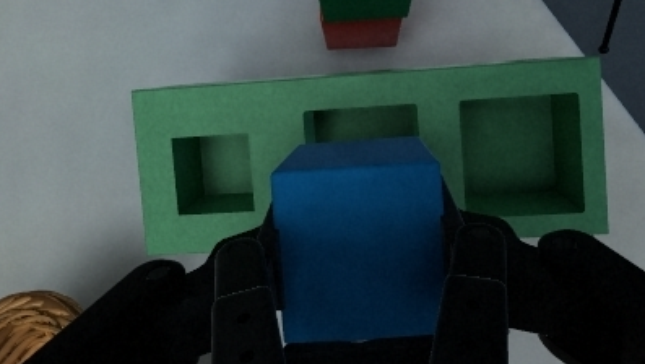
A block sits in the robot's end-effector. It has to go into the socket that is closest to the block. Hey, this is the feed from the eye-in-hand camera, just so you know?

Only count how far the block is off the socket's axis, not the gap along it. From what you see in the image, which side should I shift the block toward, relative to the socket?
The left
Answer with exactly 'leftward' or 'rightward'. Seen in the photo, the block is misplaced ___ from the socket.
rightward
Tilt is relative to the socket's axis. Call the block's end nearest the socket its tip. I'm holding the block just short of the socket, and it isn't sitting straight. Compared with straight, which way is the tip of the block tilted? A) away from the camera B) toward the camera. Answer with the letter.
A
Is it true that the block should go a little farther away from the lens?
No
